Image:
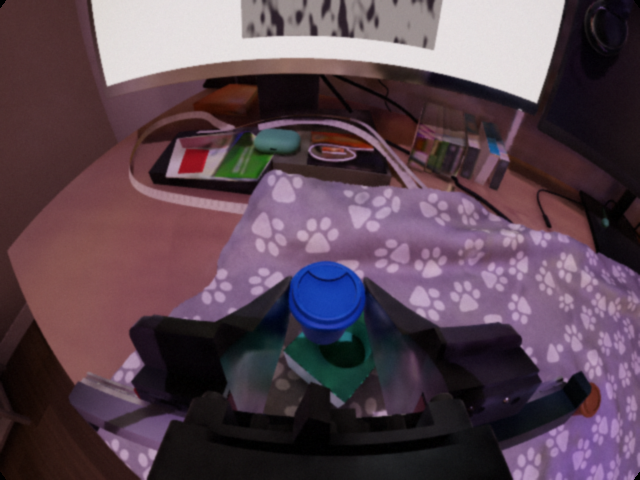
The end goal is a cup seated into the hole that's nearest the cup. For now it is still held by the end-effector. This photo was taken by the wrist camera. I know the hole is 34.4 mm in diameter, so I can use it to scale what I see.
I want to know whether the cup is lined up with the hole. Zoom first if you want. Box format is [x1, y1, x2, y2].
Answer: [260, 230, 430, 400]
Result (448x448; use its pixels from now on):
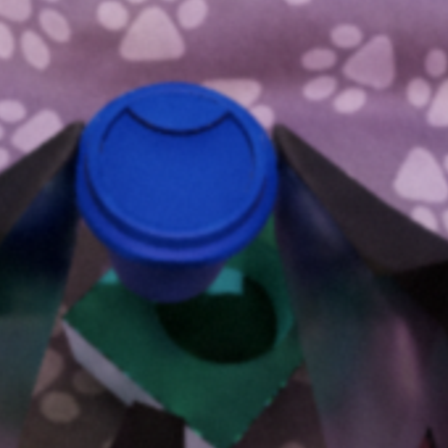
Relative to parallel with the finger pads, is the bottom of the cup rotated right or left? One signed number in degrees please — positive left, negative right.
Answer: 2
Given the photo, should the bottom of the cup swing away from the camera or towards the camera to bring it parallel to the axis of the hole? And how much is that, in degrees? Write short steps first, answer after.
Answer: Bottom at [166, 249]
30 mm back along its center line: [173, 191]
If it were straight, that would be at [172, 194]
The difference has a component of 2.2 px away from the camera
At about 4.6 px/mm, that's 2.2 / 4.6 = 0.5 mm
Its rear end leans asin(0.5 / 30) = 1° that way, so its bottom points towards the camera
Final answer: 1° away
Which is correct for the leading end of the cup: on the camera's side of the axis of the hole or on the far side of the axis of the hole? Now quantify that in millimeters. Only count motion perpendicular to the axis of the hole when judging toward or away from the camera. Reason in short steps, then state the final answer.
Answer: Bottom at [166, 249], hole at [226, 294]
Gap along the axis ≈ 7.9 mm
Pushed straight in, it lands at [165, 261]
Its miss has a component of 19.6 px away from the camera
Scale that way ≈ 3.89 px/mm
Offset = 19.6 / 3.89 = 5.0 mm
Final answer: 5.0 mm to the far side
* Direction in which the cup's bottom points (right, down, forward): [-0.03, 0.64, 0.77]
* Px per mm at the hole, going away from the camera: 3.9
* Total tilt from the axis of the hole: 1°
